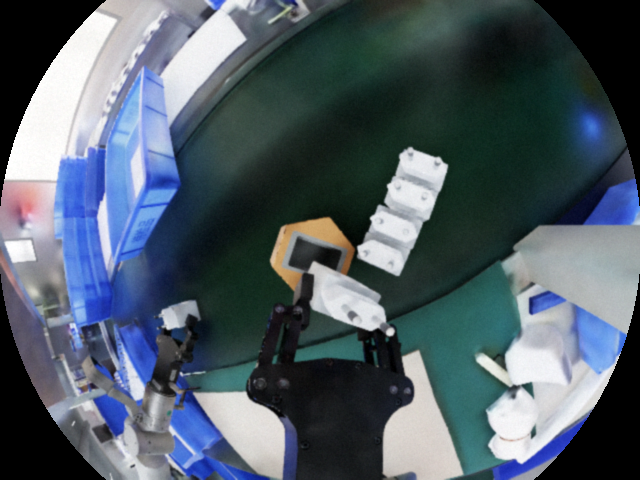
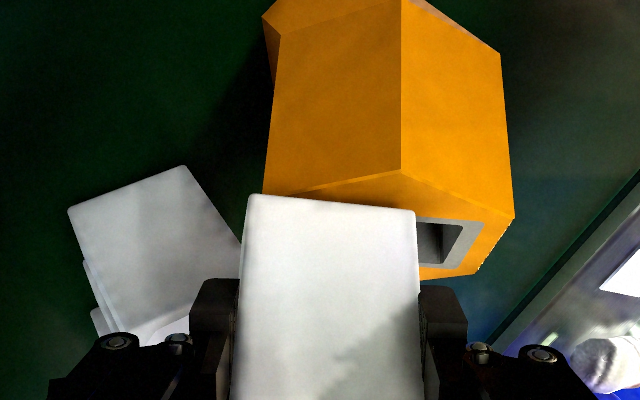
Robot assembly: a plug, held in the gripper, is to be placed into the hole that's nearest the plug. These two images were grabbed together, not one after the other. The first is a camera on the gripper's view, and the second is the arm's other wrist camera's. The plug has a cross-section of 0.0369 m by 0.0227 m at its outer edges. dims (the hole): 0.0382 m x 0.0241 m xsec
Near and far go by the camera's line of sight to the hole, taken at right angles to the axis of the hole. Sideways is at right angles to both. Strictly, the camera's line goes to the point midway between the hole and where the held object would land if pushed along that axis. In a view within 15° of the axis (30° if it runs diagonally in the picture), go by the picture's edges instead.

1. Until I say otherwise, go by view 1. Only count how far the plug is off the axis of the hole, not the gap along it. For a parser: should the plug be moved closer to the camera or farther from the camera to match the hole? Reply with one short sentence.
It should be moved closer to the camera.

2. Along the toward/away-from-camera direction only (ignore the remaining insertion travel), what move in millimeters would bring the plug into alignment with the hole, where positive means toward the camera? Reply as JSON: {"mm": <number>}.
{"mm": 17.1}

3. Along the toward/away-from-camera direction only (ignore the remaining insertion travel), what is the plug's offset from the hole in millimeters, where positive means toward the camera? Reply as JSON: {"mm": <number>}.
{"mm": -17.1}

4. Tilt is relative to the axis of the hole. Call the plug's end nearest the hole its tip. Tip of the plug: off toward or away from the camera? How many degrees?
Away, 2°

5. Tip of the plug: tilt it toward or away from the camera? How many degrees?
Toward, 2°

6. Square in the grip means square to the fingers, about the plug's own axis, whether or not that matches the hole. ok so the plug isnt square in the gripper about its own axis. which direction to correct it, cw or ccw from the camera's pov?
ccw

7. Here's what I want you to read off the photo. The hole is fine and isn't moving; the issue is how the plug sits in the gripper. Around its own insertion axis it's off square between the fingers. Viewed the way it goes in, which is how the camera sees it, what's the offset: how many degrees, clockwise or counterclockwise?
9 degrees clockwise

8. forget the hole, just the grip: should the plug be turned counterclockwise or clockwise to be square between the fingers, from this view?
counterclockwise

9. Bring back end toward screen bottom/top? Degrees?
Toward screen top, 3°

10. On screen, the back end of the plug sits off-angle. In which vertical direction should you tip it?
Up

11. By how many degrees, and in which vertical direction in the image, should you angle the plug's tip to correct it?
3° down

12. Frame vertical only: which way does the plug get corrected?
Toward the top

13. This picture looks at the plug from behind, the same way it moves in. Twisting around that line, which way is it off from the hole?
Clockwise.

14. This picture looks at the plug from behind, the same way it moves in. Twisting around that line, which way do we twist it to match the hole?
Counterclockwise.
